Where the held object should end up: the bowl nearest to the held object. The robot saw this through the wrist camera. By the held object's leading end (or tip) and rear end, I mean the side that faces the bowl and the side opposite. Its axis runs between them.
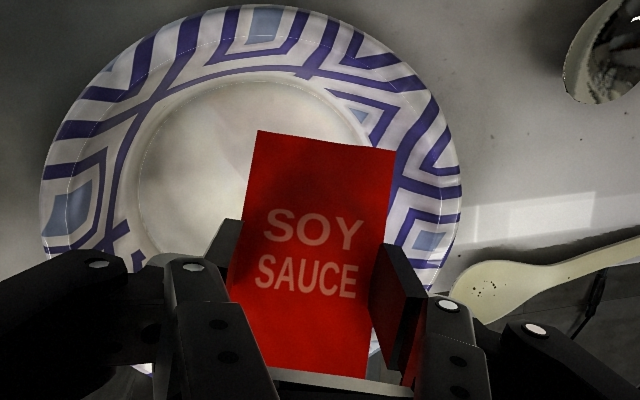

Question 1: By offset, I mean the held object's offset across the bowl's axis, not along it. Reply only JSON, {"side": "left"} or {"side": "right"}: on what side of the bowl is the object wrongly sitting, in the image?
{"side": "right"}
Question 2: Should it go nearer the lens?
Yes
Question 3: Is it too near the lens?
No
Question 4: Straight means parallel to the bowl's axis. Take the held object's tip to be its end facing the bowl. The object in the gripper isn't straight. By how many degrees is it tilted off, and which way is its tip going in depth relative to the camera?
31°, tip away from the camera
